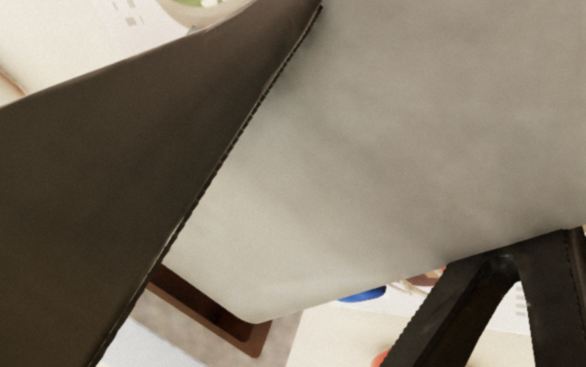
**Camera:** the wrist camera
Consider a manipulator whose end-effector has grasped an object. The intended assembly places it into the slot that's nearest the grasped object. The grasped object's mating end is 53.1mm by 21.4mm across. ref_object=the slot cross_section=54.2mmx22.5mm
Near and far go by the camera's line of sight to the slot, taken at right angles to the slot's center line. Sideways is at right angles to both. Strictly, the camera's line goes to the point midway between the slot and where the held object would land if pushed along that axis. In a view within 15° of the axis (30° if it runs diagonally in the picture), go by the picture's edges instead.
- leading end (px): (193, 247)
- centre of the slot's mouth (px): (188, 263)
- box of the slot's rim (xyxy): [90, 181, 270, 345]
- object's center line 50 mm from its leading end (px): (295, 181)
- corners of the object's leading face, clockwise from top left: (142, 170), (270, 266), (245, 325), (103, 224)
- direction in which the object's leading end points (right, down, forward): [-0.50, 0.39, 0.77]
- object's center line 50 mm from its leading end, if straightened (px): (300, 185)
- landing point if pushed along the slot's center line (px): (188, 250)

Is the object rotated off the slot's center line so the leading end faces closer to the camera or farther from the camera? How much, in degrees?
farther, 1 degree

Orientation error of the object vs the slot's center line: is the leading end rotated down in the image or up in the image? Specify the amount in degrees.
down, 1 degree

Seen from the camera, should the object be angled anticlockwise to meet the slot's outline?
Yes

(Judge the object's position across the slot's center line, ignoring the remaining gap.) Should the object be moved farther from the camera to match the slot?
No

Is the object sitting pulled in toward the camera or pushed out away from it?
Pushed out away from the camera, 2.0 mm.
